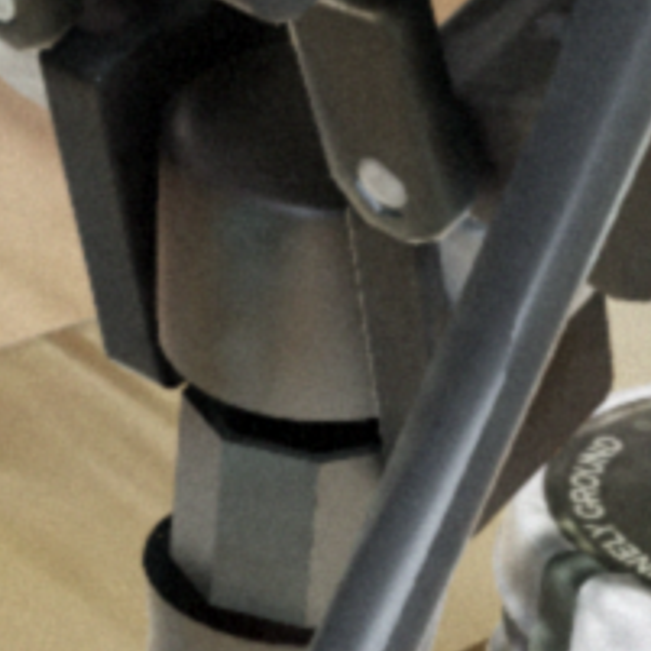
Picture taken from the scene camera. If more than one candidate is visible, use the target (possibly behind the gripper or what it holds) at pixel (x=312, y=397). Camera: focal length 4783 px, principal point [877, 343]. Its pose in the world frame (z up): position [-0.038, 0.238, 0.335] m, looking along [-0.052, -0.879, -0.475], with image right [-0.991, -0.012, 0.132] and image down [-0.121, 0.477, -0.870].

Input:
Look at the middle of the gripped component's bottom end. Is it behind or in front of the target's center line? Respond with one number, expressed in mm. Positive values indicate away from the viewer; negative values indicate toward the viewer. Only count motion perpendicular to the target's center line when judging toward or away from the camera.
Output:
-0.6
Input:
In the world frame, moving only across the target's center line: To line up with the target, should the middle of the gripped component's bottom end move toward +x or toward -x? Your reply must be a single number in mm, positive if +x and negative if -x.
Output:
0.0
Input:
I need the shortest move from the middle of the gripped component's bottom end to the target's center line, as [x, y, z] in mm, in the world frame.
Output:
[0.0, -0.6, 0.0]
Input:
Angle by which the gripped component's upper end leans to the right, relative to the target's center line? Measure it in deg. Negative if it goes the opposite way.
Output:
-1.3
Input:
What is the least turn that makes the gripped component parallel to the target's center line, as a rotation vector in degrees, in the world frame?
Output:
[4, -1, 0]
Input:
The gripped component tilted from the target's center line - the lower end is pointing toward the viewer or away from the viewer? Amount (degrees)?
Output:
4.1° away
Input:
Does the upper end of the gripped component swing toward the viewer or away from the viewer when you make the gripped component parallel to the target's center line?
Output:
away
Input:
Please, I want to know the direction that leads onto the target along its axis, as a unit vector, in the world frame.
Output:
[0.00, 0.00, -1.00]
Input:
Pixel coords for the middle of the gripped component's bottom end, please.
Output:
[317, 332]
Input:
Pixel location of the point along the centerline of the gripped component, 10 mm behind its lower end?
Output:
[323, 229]
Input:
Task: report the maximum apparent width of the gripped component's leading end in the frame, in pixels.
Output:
318
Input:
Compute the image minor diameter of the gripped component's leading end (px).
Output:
172
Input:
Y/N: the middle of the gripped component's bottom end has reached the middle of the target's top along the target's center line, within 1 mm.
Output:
no
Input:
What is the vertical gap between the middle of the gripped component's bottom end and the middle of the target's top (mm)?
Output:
6.5
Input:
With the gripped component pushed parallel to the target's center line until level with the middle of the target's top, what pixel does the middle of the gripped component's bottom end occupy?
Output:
[311, 400]
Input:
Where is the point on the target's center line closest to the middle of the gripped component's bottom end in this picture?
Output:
[318, 329]
